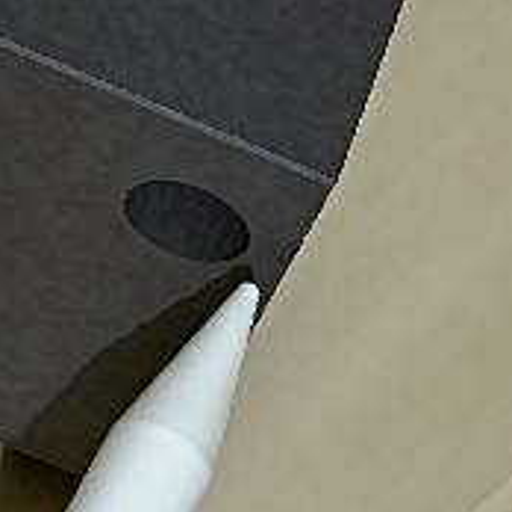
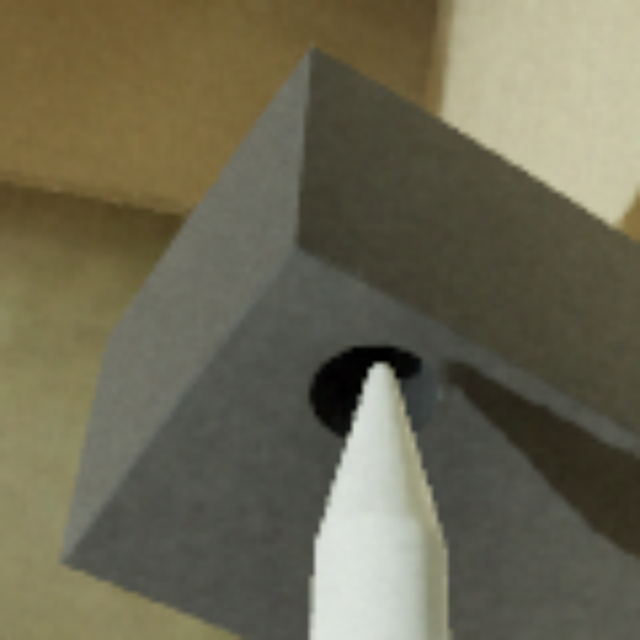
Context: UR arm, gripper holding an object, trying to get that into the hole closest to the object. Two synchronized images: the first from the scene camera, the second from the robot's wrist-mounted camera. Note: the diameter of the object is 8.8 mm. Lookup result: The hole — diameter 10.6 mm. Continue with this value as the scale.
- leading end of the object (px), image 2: (381, 368)
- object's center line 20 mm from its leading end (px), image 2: (380, 590)
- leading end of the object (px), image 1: (251, 286)
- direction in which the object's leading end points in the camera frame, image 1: [0.45, -0.76, 0.47]
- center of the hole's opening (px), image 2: (375, 395)
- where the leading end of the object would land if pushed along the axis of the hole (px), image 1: (272, 231)
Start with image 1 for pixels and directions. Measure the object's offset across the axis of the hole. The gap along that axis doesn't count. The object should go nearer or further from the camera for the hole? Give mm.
Further, 3.2 mm.
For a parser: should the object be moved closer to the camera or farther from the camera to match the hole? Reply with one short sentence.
It should be moved farther from the camera.
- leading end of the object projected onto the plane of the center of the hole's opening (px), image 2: (381, 324)
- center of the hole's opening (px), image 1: (186, 221)
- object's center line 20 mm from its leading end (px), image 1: (143, 486)
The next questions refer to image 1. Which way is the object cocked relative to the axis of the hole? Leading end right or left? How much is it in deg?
right, 7.0°
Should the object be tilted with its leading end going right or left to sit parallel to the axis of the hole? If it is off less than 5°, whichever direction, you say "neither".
left
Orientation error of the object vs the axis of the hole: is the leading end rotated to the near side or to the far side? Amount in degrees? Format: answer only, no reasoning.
near side, 3.6°
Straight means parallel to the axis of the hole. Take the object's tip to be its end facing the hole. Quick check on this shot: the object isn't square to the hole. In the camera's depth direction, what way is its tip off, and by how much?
Toward the camera, 3.6°
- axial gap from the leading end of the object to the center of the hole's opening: 5.5 mm
